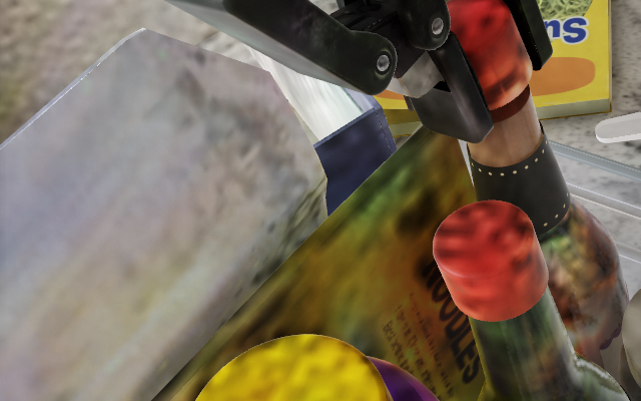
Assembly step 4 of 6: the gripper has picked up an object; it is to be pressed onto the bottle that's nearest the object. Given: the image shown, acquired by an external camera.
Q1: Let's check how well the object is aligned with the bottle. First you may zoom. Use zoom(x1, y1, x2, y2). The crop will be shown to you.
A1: zoom(380, 0, 570, 190)
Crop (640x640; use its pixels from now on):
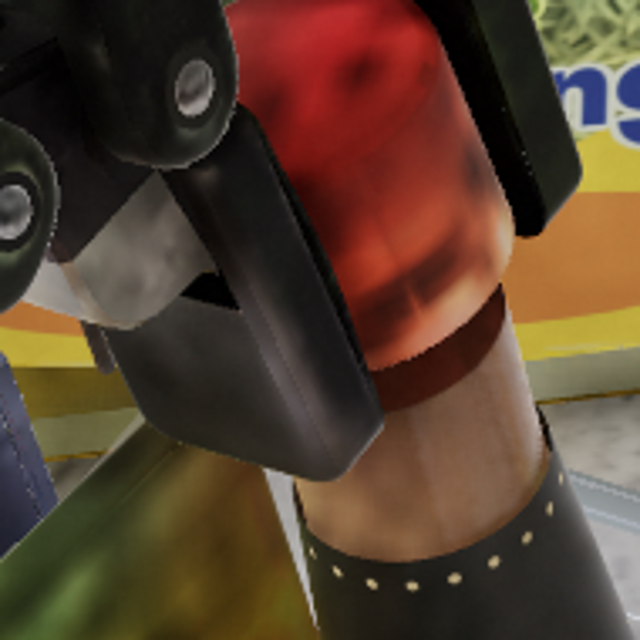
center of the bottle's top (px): [378, 324]
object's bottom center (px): [361, 266]
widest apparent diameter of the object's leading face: 316 px
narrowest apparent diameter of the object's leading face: 201 px
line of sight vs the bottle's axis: 48°
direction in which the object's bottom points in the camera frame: [0.38, 0.64, 0.67]
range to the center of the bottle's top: 33.0 cm
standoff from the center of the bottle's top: 6.4 mm
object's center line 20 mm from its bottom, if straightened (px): [306, 82]
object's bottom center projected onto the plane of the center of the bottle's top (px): [377, 322]

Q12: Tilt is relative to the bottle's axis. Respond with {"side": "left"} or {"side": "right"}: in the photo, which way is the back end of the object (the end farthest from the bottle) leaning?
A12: {"side": "left"}
